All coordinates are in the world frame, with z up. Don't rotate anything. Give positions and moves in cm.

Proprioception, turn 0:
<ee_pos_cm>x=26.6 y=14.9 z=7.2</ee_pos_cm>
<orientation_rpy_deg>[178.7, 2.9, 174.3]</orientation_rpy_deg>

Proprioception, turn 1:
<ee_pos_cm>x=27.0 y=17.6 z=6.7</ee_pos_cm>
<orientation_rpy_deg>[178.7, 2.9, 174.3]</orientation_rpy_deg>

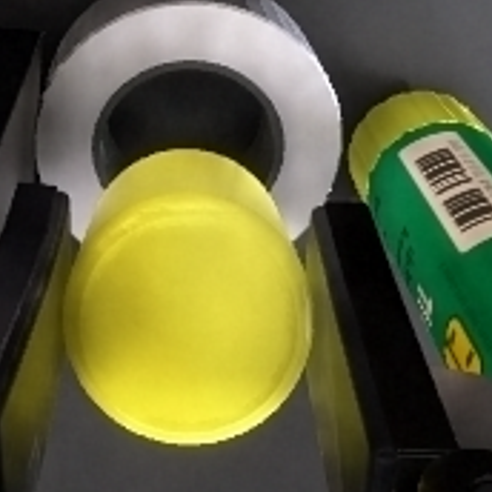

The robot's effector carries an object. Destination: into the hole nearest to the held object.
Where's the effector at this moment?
x=27.0 y=17.6 z=6.7
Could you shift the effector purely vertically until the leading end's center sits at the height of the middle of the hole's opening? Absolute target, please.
x=27.0 y=17.6 z=3.7
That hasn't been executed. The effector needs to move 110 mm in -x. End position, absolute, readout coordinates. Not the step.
x=16.0 y=17.6 z=6.7
